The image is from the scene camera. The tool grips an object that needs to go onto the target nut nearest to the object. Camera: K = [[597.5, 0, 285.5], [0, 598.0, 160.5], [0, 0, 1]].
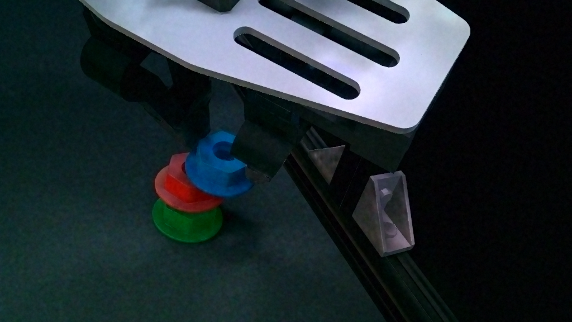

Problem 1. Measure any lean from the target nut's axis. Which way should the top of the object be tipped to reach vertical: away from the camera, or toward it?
away
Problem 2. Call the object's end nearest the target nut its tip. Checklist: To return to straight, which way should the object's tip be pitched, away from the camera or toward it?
The tip should be pitched 4° toward the camera.
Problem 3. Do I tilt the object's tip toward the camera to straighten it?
Yes.
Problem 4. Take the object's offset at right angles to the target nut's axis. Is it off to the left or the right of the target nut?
right
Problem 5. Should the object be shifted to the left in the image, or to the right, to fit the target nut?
It should be shifted to the left.
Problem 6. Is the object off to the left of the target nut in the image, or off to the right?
It's off to the right.
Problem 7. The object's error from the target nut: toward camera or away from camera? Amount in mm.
Toward camera, 1.6 mm.
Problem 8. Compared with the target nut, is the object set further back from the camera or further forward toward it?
Further forward
